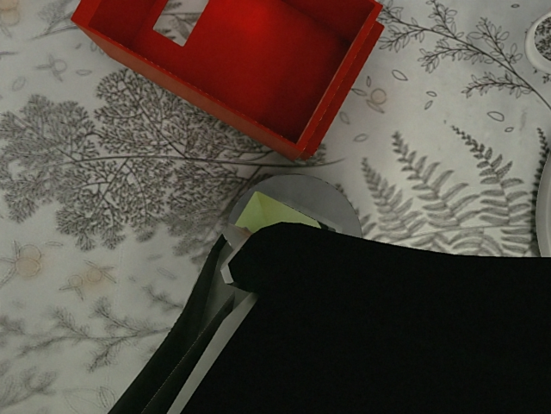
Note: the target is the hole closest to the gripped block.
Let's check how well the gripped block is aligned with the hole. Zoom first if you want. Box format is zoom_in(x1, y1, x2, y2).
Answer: zoom_in(150, 110, 380, 340)
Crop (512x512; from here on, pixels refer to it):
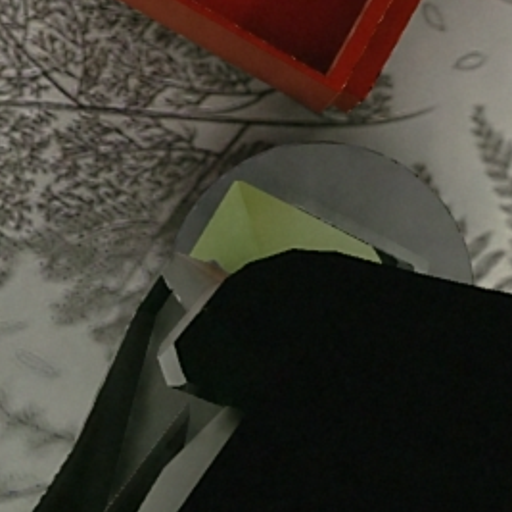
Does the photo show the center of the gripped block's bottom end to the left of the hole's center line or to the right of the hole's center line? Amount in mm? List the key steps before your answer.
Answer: Leading end at [264, 278], hole at [321, 298]
Gap along the axis ≈ 21.6 mm
Pushed straight in, it lands at [261, 265]
Its miss has a component of 60.1 px left
Scale that way ≈ 5.46 px/mm
Offset = 60.1 / 5.46 = 11.0 mm
Answer: 11.0 mm left
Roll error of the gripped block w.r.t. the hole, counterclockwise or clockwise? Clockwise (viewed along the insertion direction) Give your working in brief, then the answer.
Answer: Across its leading end, its midline runs from [224, 340] to [307, 212]
Matched to the hole, that would run from [226, 341] to [305, 211]
So it's rolled about 2° clockwise
Answer: Clockwise
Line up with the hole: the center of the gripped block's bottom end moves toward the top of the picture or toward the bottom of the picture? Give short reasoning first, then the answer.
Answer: Leading end at [264, 278], hole at [321, 298]
Gap along the axis ≈ 21.6 mm
Pushed straight in, it lands at [261, 265]
Its miss has a component of 32.8 px toward the top of the picture
Scale that way ≈ 5.48 px/mm
Offset = 32.8 / 5.48 = 6.0 mm
Answer: Down
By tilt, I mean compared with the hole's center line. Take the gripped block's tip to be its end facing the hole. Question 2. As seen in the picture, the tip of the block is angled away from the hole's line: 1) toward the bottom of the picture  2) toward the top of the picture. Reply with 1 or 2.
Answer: 2
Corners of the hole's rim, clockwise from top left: [291, 201], [417, 267], [351, 393], [224, 329]
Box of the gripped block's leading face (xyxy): [153, 175, 374, 368]
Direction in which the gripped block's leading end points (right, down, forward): [-0.17, -0.41, 0.90]
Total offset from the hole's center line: 12.5 mm
